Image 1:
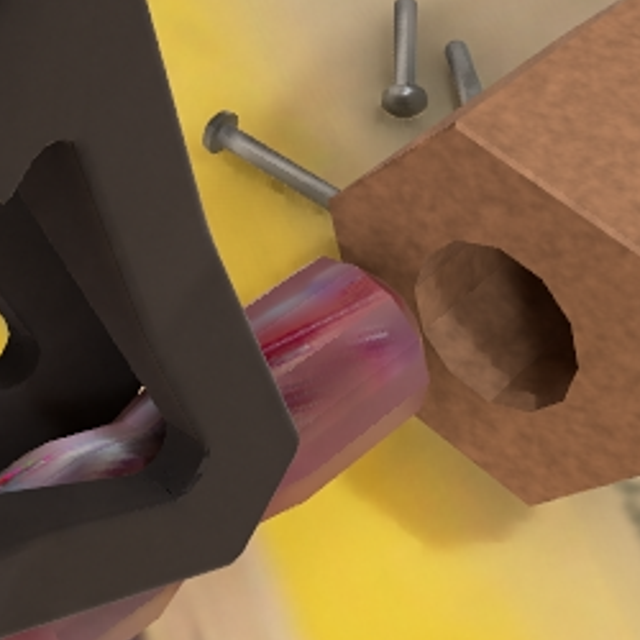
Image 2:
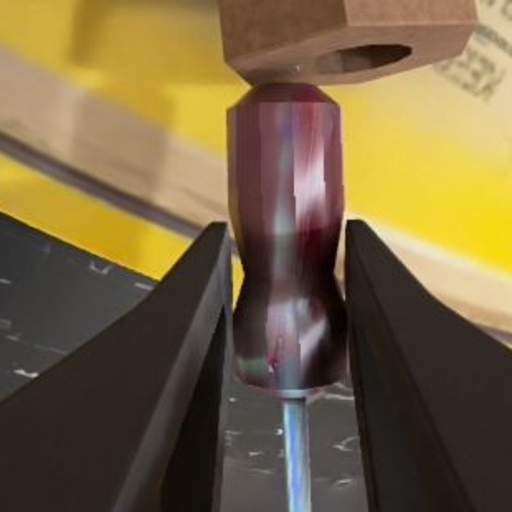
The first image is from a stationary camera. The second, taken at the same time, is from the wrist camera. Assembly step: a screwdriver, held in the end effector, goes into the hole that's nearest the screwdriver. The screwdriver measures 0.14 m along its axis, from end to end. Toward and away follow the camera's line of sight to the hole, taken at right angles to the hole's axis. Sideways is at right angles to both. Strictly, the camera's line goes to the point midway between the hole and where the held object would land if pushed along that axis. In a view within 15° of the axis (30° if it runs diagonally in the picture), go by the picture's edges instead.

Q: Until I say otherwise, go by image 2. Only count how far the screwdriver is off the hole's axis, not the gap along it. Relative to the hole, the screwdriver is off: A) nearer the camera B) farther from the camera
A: B
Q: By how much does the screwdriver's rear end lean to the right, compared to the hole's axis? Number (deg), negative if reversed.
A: -5.8
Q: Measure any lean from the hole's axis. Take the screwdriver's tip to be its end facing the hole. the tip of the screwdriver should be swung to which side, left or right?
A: left
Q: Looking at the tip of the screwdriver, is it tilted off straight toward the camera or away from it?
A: Toward
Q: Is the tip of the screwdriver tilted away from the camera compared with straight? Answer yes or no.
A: no
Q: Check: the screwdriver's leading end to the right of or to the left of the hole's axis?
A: Left
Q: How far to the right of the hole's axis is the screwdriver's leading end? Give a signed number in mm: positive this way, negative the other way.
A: -13
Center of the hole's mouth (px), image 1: (493,327)
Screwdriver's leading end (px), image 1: (384,320)
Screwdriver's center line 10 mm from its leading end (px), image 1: (322,365)
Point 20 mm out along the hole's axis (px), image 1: (381,426)
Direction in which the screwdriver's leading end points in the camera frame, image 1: [0.69, -0.45, 0.56]
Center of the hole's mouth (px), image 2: (354,60)
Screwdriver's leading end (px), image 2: (283,87)
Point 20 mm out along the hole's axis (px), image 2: (371,169)
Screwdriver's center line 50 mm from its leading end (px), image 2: (292,358)
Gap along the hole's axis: 3 mm
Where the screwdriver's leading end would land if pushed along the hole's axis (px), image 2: (281,72)
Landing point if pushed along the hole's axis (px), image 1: (398,308)
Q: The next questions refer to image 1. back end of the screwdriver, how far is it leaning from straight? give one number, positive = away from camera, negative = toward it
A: +5.7°
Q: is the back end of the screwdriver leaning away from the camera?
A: yes
